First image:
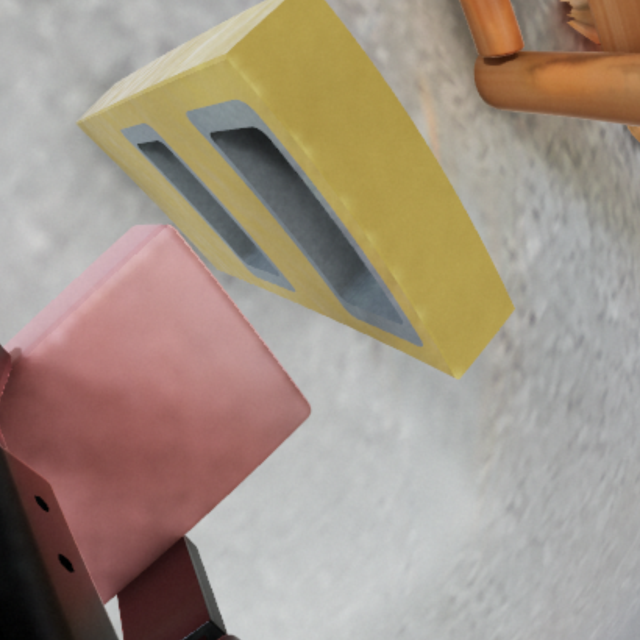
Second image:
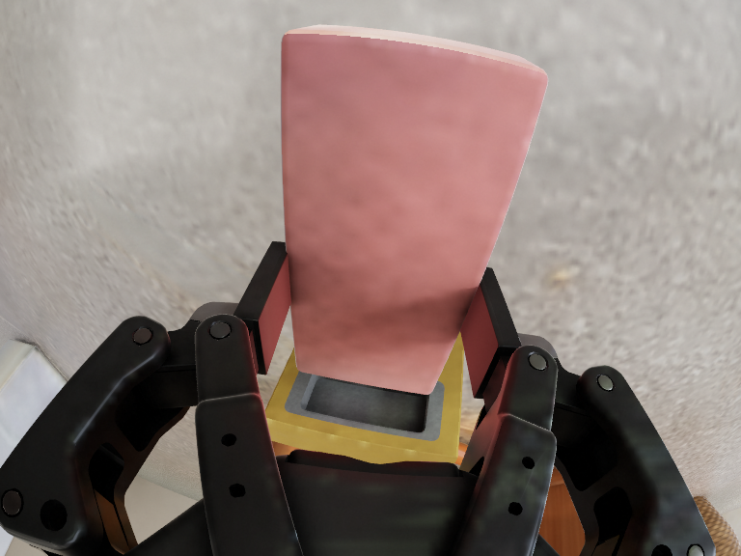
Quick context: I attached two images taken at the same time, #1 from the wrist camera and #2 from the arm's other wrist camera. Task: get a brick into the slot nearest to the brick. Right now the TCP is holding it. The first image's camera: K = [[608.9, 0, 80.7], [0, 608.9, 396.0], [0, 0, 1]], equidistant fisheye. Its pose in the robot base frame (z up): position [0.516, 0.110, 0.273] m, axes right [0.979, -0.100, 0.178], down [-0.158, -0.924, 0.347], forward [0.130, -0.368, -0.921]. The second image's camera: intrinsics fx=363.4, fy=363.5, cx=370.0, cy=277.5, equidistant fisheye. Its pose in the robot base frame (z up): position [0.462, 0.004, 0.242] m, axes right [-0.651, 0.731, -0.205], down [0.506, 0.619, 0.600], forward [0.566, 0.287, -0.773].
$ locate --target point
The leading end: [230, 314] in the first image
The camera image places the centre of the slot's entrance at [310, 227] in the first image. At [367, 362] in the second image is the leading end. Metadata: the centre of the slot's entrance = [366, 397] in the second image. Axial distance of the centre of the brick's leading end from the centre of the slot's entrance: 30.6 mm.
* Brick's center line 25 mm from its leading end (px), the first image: [155, 384]
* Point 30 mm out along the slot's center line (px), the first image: [230, 311]
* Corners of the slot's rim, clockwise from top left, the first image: [206, 132], [258, 125], [407, 327], [343, 301]
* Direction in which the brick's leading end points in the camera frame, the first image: [0.73, -0.68, -0.05]
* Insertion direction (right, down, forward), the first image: [0.69, -0.72, -0.14]
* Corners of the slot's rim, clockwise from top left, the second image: [315, 364], [430, 385], [424, 433], [298, 408]
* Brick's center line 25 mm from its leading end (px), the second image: [373, 327]
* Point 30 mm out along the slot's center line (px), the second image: [367, 362]
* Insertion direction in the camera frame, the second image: [-0.03, 0.79, 0.62]
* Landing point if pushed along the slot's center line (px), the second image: [366, 399]
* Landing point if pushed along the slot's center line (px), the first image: [311, 227]
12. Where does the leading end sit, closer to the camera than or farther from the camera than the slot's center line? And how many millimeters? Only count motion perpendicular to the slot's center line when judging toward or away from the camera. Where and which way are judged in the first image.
0.7 mm closer
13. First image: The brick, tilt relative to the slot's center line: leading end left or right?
Right
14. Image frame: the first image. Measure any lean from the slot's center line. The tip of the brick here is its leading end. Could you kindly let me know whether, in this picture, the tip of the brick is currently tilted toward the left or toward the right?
The tip is tilted toward the right.
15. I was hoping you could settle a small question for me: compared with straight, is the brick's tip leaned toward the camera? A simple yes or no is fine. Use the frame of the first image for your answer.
No
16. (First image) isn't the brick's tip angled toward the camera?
no
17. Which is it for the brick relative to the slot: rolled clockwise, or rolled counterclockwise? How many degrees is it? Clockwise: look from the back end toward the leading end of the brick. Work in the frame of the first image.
3.5° counterclockwise
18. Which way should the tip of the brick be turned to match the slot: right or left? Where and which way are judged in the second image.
Right
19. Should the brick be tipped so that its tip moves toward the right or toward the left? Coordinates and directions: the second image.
Its tip should move toward the right.
